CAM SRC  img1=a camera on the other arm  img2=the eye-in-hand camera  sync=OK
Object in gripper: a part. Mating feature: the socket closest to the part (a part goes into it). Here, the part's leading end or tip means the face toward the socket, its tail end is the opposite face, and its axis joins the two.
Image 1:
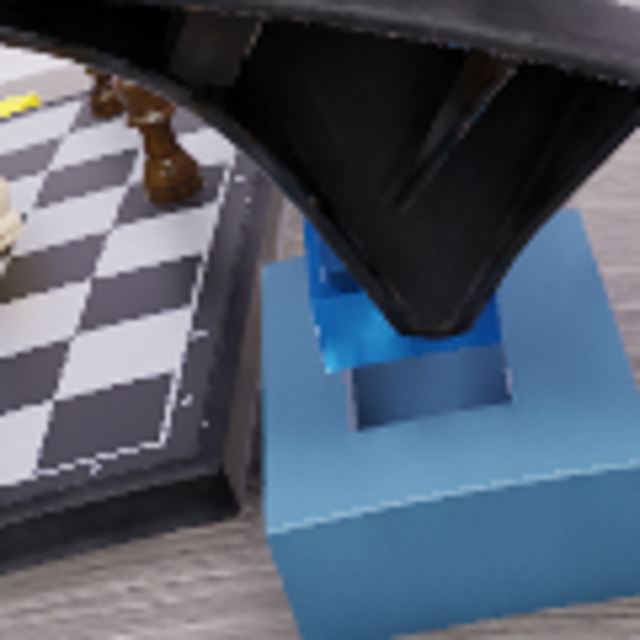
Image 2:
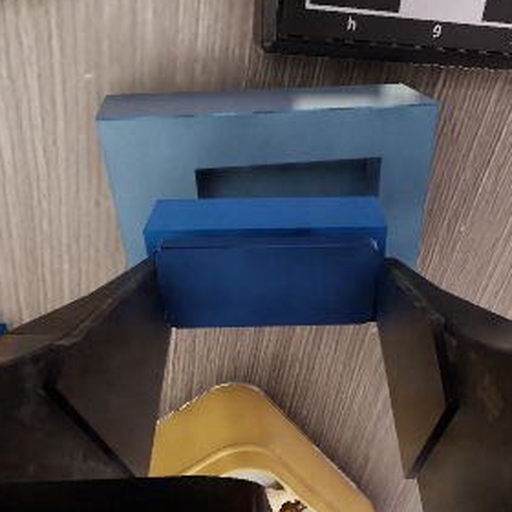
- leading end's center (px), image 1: (398, 257)
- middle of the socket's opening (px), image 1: (419, 336)
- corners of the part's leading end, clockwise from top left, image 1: (306, 185), (463, 159), (502, 343), (326, 373)
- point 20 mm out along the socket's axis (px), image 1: (405, 264)
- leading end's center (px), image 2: (270, 245)
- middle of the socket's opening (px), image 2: (292, 208)
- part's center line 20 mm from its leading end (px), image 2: (268, 281)
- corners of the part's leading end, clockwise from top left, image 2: (156, 199), (377, 196), (369, 286), (173, 290)
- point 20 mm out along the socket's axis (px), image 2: (304, 231)
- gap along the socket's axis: 29 mm
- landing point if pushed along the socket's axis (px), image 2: (257, 209)
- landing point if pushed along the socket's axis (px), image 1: (420, 367)

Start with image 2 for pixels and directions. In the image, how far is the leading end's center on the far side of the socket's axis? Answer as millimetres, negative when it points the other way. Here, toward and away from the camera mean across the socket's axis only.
-5

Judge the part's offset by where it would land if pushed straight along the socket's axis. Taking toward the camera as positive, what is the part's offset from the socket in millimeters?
5 mm

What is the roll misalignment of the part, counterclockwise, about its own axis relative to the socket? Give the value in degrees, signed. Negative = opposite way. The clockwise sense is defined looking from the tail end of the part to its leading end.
0

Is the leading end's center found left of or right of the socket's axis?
left

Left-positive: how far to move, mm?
-12 mm
